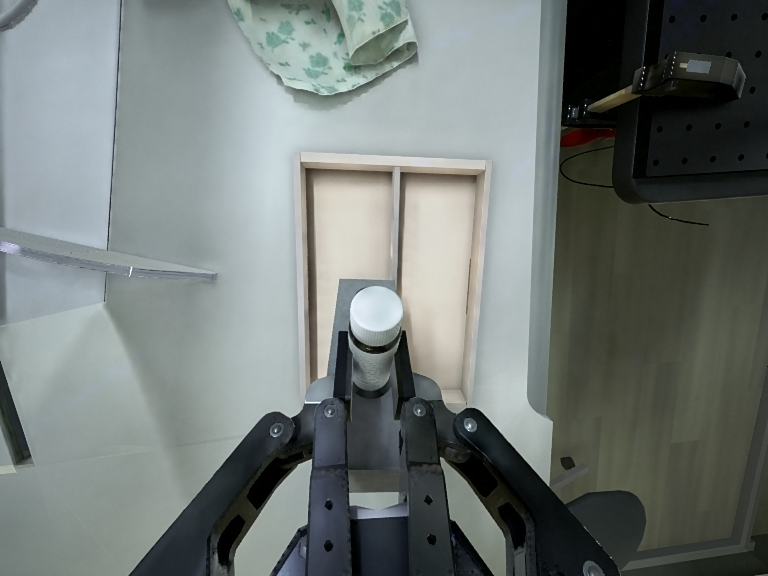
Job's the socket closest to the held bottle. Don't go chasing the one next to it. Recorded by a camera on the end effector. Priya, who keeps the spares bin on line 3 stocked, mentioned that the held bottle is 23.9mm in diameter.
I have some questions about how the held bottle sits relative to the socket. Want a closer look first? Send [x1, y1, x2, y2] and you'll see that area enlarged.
[280, 230, 470, 420]
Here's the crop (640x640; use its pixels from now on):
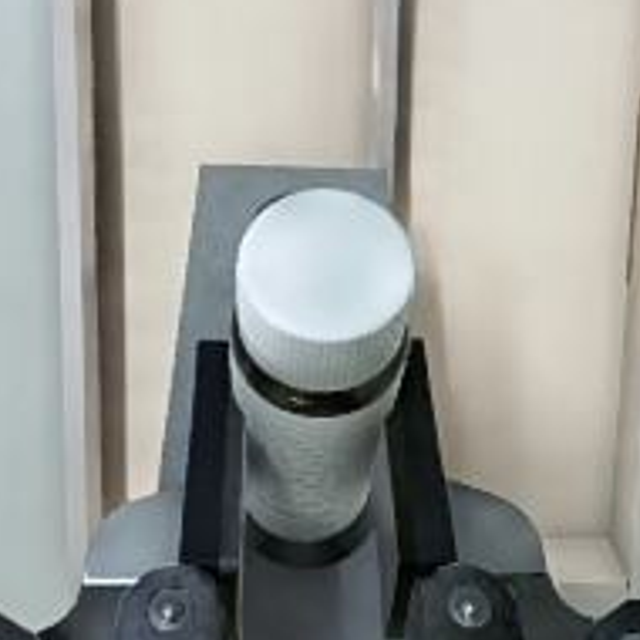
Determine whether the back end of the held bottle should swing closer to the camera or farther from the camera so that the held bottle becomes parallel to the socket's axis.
farther
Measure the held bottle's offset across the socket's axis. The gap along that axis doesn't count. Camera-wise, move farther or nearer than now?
Nearer
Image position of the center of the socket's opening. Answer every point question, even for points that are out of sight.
(306, 499)
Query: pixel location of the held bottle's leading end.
(304, 478)
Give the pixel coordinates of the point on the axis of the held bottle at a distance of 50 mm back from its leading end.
(316, 361)
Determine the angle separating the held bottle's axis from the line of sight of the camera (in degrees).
18 degrees
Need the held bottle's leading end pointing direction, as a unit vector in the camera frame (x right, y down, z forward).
[-0.07, 0.57, 0.82]
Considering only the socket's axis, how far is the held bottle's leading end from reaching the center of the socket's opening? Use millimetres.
3.7 mm
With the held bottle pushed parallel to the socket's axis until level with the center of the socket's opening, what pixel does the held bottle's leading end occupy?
(303, 489)
